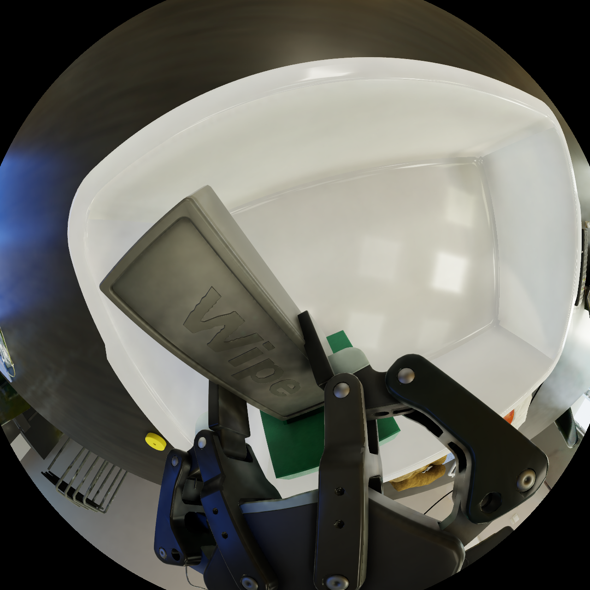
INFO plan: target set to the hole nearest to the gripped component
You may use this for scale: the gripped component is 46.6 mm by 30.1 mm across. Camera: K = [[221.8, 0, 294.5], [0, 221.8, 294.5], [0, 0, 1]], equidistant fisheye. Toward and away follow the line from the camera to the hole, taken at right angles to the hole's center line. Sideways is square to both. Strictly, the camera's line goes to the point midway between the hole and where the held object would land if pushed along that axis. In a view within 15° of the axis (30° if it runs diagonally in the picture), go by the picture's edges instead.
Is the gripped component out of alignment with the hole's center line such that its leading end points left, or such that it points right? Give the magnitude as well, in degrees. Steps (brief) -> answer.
Leading end at [309, 389]
50 mm back along its center line: [266, 352]
If it were straight, that would be at [288, 347]
The difference has a component of 22.5 px left
At about 2.07 px/mm, that's 22.5 / 2.07 = 10.9 mm
Its back end leans asin(10.9 / 50) = 13° that way, so its leading end points right
=> right, 13°
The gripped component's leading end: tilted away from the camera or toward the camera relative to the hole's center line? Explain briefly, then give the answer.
Leading end at [309, 389]
50 mm back along its center line: [266, 352]
If it were straight, that would be at [288, 347]
The difference has a component of 7.1 px away from the camera
At about 1.61 px/mm, that's 7.1 / 1.61 = 4.4 mm
Its back end leans asin(4.4 / 50) = 5° that way, so its leading end points toward the camera
=> toward
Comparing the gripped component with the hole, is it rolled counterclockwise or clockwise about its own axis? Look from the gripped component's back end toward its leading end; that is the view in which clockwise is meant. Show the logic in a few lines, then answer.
Across its leading end, its midline runs from [279, 402] to [341, 375]
Matched to the hole, that would run from [279, 404] to [341, 373]
So it's rolled about 4° clockwise
=> clockwise
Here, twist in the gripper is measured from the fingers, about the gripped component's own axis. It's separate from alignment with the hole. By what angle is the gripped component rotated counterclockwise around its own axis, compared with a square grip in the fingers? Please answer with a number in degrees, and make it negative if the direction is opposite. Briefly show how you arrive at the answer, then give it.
Across its leading end, its midline runs from [279, 402] to [341, 375]
Square in the fingers, that would run from [279, 403] to [341, 374]
So it's rolled about 2° clockwise
=> -2
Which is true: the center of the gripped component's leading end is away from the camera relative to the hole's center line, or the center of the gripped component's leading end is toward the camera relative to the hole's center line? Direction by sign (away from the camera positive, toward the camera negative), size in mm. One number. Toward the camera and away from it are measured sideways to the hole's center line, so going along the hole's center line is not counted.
-0.4
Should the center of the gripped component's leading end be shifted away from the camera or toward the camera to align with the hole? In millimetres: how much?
away, 0.4 mm
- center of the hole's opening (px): [311, 392]
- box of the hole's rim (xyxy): [273, 361, 354, 425]
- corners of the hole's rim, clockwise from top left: [273, 385], [336, 361], [354, 398], [284, 425]
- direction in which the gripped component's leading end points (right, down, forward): [0.47, 0.67, 0.58]
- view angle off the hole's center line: 25°
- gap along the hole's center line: 6.6 mm
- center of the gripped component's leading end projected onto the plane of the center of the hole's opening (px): [311, 393]
